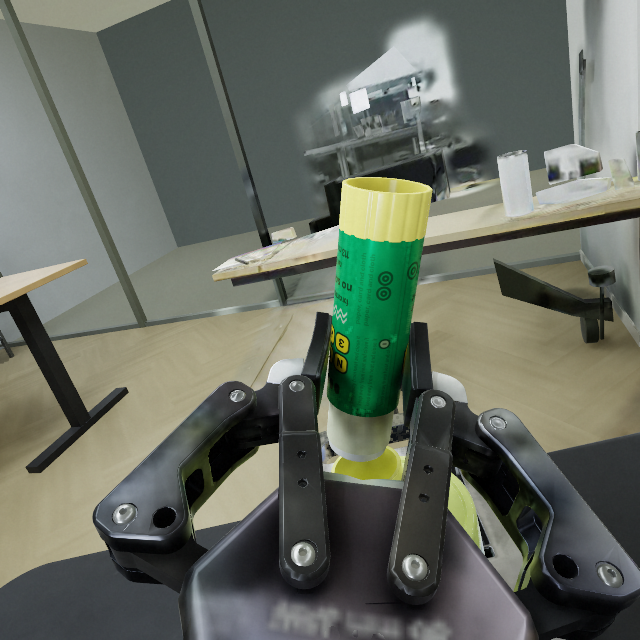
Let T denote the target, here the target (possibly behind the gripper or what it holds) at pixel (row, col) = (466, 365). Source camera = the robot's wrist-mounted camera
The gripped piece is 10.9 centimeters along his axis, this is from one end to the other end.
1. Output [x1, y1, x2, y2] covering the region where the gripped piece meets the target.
[150, 230, 470, 550]
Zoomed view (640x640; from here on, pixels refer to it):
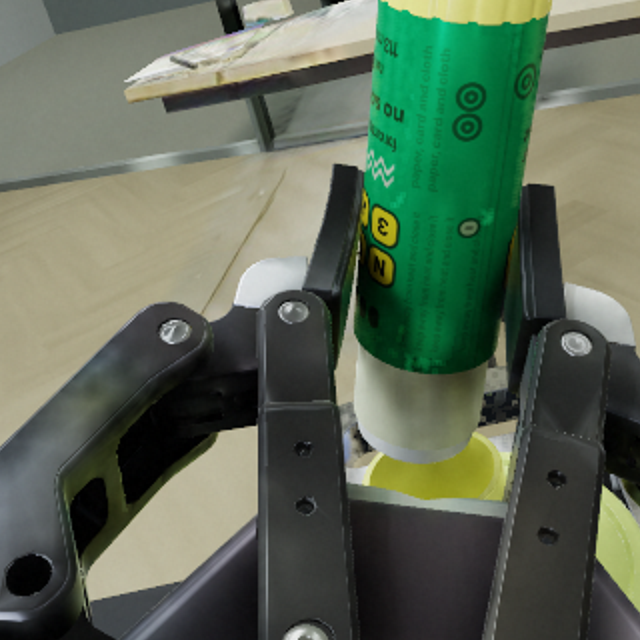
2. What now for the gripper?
Swing the gripped piece's tail end 17.7° left and 5.5° to the far side, pivoting on its leading end. Move the gripped piece 1 mm right and 4 mm to the near side. Then guide it straight in.
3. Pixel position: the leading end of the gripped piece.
(414, 425)
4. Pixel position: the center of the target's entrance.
(431, 472)
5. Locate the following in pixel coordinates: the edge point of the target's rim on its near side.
(443, 516)
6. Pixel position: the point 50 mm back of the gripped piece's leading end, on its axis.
(438, 221)
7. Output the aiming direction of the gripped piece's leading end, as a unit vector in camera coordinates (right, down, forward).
[-0.06, 0.90, 0.43]
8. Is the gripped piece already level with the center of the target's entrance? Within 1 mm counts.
No
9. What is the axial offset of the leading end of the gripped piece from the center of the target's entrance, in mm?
10 mm
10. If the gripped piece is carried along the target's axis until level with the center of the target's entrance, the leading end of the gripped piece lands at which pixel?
(424, 462)
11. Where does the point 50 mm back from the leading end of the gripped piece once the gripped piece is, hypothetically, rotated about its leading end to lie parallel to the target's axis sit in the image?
(356, 222)
